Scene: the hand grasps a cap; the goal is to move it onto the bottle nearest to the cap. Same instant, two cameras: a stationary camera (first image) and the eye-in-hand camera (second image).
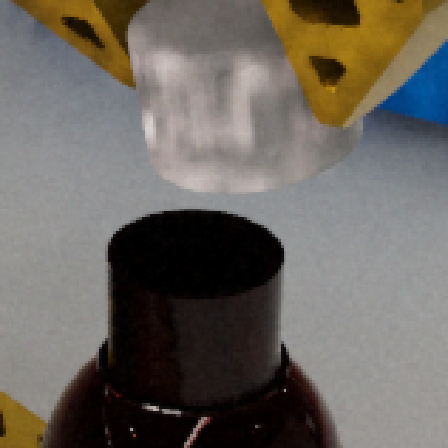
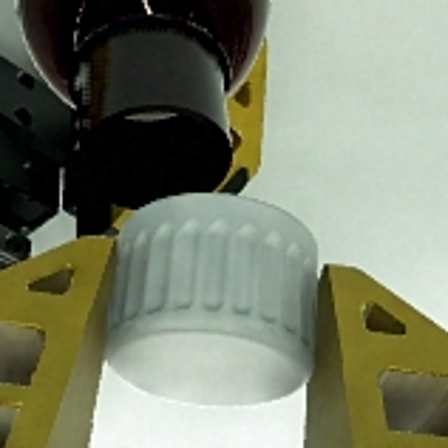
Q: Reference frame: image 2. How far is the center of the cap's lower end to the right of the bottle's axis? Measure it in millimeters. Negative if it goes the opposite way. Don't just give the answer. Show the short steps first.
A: Leading end at (217, 249), bottle at (154, 161)
Gap along the axis ≈ 20.0 mm
Pushed straight on, it lands at (206, 150)
Its miss has a component of 52.9 px to the right
Scale that way ≈ 6.16 px/mm
Offset = 52.9 / 6.16 = 8.6 mm
So: +8.6

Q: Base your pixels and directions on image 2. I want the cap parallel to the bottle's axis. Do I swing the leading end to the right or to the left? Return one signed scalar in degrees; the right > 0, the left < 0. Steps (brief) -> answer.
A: Leading end at (217, 249)
20 mm back along its center line: (207, 372)
If it were straight, that would be at (231, 367)
The difference has a component of 24.2 px to the left
At about 7.28 px/mm, that's 24.2 / 7.28 = 3.3 mm
Its rear end leans asin(3.3 / 20) = 9° that way, so its leading end points to the right
So: -9

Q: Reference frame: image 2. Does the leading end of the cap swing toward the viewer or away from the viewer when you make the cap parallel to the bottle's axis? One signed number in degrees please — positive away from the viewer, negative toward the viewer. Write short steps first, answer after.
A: If it were straight, the cap would be seen about 54° from end-on
It's seen about 59° from end-on
Its rear end leans 59 - 54 = 5° away from the viewer, so its leading end points toward the viewer
So: +5

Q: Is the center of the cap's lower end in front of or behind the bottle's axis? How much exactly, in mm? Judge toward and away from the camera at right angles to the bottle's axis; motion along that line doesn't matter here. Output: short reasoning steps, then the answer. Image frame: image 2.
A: Image 2: leading end at (217, 249), bottle at (154, 161)
Image 1: leading end at (256, 141), bottle at (195, 252)
Let g be the gap along the axis, d the offset away from image 2's camera, and s the offset to the right in image 2
s ≈ 8.6 mm
In image 2 it looks 13.6 mm out along the axis: 0.74 g + 0.67 d - 0.03 s = 13.6
In image 1 it looks 15.7 mm out along the axis: 0.86 g - 0.43 d - 0.27 s = 15.7
Solving: g = 20.2 mm, d = -1.6 mm
So: In front, 1.6 mm
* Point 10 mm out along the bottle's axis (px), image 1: (196, 192)
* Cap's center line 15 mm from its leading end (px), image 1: (238, 43)
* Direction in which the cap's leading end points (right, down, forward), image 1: [0.11, 0.82, 0.56]
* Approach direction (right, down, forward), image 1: [-0.08, 0.82, 0.56]
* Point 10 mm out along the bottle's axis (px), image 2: (157, 209)
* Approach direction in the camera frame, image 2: [-0.07, -0.81, 0.58]
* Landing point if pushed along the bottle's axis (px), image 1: (252, 264)

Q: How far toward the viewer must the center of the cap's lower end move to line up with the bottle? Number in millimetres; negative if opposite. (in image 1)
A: -3.0

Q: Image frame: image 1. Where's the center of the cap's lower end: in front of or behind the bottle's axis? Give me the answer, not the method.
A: In front

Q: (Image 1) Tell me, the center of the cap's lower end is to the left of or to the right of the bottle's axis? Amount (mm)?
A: Right, 8.2 mm

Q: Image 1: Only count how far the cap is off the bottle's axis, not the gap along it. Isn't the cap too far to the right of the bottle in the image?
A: Yes
